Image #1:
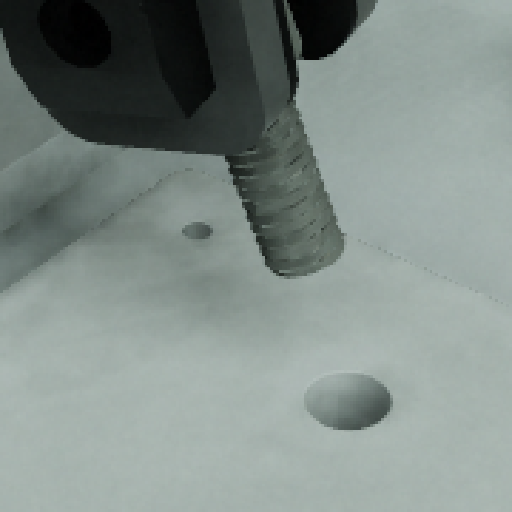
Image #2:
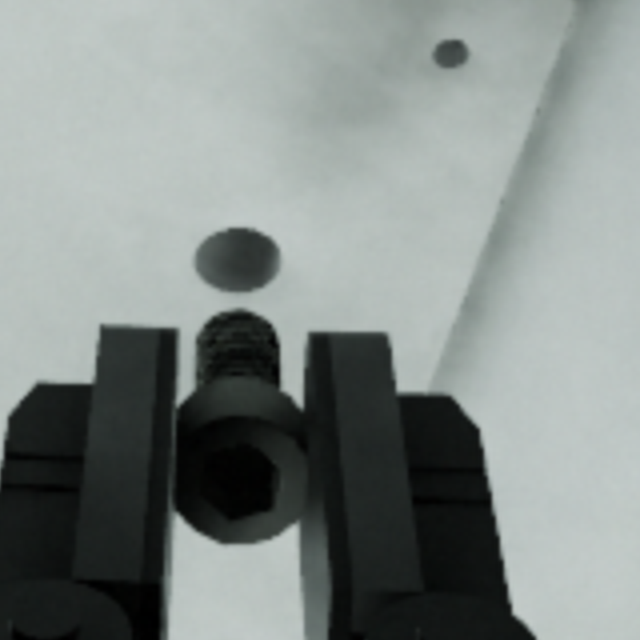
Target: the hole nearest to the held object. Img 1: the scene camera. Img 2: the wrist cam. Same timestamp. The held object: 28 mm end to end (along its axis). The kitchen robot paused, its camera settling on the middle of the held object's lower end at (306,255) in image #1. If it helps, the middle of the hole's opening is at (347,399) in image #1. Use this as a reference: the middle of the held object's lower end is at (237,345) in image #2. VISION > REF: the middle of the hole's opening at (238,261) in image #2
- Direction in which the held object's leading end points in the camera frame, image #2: [0.07, -0.33, 0.94]

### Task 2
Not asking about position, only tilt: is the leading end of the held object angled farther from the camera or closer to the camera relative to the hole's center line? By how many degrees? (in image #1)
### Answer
Closer, 8°
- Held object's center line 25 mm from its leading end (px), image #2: (239,466)

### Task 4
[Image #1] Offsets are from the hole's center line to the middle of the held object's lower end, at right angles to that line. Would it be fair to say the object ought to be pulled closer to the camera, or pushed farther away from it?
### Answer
pulled

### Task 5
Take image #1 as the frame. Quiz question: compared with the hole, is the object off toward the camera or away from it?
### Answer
Away from it

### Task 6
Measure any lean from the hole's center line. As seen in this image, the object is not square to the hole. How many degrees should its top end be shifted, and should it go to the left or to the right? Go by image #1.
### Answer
19 degrees, to the right

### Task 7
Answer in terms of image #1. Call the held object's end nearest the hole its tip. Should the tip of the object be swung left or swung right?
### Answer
It should be swung left.
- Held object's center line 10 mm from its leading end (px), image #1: (272,165)
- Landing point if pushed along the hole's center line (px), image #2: (235,225)
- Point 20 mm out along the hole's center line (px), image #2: (240,406)
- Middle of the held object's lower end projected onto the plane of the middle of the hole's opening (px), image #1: (302,388)
